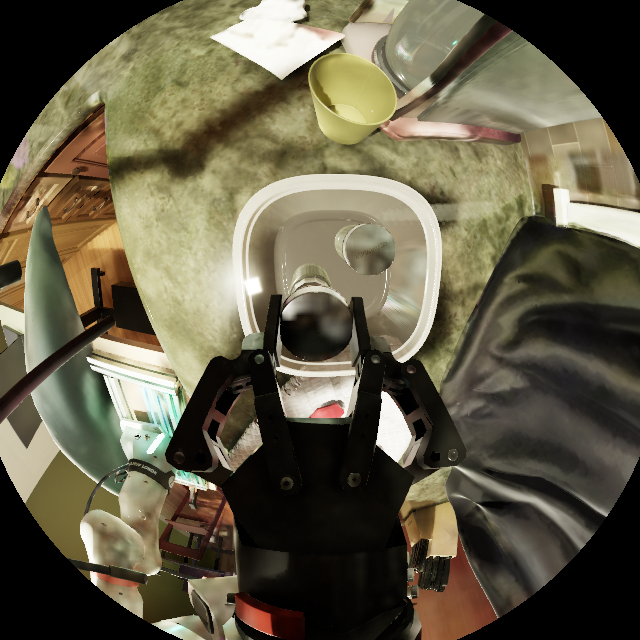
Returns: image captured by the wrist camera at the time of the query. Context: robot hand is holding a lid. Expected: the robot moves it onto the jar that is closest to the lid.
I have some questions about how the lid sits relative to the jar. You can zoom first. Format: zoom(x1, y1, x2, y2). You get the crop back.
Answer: zoom(230, 210, 390, 370)
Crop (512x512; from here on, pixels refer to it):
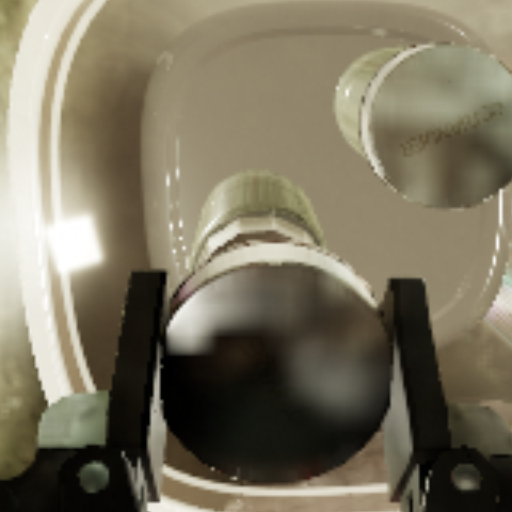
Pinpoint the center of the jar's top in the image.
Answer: x=261, y=293
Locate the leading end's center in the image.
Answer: x=273, y=351
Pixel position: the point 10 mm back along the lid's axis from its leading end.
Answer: x=274, y=371
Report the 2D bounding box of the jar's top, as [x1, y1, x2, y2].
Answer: [191, 225, 330, 358]
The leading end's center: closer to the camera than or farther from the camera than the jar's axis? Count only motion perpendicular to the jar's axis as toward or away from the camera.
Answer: Closer
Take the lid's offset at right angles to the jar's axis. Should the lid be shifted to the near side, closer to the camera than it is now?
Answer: No
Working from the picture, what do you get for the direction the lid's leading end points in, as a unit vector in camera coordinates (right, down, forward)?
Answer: [-0.04, -0.35, 0.93]
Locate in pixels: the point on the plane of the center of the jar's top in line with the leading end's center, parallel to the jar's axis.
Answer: x=265, y=269
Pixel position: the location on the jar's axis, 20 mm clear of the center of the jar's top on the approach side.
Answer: x=263, y=318
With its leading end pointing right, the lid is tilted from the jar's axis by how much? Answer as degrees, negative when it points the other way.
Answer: 1
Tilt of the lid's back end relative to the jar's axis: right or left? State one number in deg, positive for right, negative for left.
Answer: -1
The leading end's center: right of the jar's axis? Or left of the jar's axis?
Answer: Right
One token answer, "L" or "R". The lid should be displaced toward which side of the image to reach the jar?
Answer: L
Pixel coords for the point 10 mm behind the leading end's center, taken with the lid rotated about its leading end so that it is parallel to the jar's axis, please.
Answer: x=275, y=372
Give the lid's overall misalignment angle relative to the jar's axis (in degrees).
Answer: 2 degrees
